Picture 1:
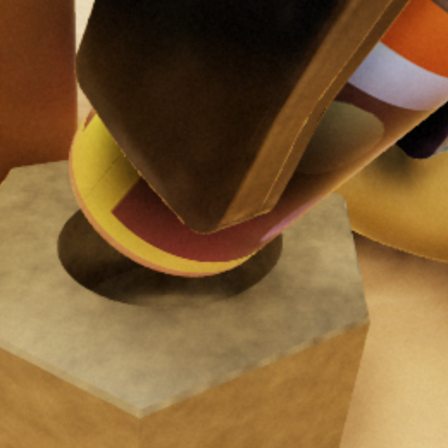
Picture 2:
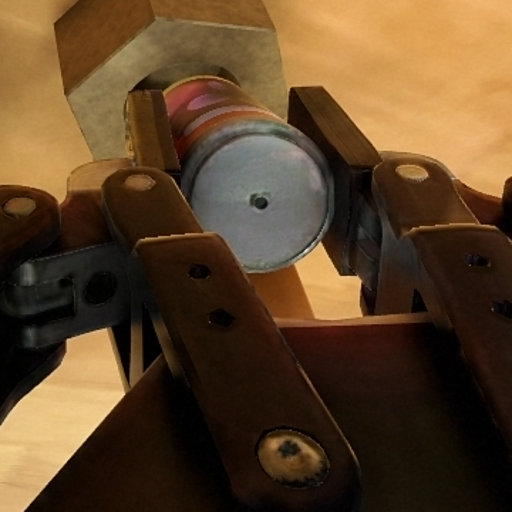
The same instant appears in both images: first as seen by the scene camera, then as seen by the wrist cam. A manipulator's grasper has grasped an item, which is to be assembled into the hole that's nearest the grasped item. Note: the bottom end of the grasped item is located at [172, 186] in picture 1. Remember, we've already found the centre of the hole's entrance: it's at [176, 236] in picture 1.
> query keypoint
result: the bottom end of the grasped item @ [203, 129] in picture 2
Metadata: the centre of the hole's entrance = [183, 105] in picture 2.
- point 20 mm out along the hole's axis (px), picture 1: [185, 111]
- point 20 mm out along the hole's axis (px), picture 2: [201, 166]
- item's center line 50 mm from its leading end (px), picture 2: [242, 194]
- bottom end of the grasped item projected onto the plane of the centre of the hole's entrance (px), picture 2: [193, 100]
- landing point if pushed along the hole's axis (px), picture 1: [168, 248]
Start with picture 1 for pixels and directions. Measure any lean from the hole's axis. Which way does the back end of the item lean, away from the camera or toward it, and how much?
Toward the camera, 24 degrees.
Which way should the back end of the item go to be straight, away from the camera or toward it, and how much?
Away from the camera, 24 degrees.
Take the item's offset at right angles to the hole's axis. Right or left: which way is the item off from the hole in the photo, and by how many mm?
Left, 1.0 mm
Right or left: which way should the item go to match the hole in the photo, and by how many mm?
Right, 1.0 mm
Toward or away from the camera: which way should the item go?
Away from the camera
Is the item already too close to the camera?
Yes
